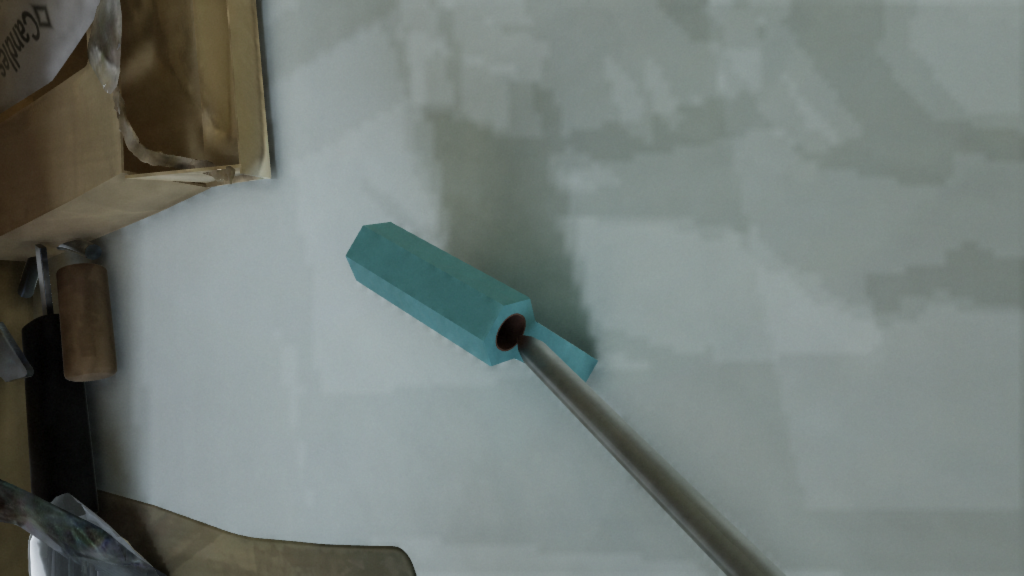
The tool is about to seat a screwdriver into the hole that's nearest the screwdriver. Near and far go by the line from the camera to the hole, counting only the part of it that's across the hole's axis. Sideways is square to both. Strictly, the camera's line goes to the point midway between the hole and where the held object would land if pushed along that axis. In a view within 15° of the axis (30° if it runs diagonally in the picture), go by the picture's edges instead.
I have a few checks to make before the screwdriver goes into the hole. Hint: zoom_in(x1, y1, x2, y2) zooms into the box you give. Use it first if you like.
zoom_in(470, 270, 620, 420)
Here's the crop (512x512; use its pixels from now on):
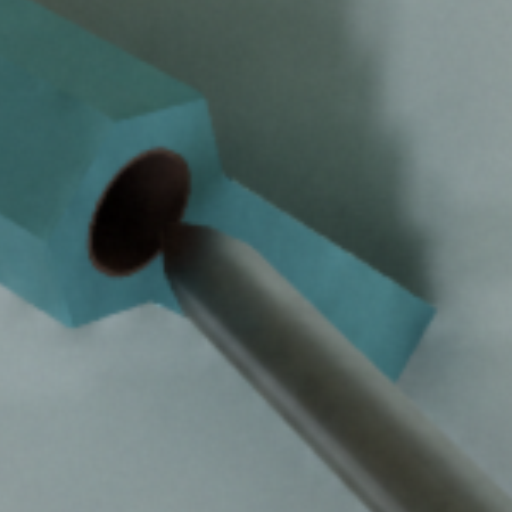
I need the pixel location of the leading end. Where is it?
(170, 232)
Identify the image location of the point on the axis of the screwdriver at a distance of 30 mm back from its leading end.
(392, 462)
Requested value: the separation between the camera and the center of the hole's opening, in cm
17.5 cm
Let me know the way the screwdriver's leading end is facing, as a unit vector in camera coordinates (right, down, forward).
[-0.42, -0.39, 0.82]
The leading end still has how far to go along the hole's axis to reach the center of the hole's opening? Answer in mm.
0.5 mm
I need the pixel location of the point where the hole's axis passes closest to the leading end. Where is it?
(144, 216)
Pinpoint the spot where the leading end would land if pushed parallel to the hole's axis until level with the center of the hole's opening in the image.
(165, 229)
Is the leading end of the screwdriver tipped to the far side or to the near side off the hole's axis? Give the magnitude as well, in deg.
far side, 20.4°
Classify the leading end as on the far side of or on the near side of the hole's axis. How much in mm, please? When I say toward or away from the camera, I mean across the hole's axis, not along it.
far side, 3.6 mm
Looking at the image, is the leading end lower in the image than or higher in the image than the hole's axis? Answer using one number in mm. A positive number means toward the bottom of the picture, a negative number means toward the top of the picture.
0.1
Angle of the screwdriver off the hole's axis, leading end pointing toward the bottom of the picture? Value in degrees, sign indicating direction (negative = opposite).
-9.3
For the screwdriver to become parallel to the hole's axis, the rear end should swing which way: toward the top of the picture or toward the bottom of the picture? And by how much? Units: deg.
up, 9.3°
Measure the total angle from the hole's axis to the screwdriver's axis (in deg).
22.3°
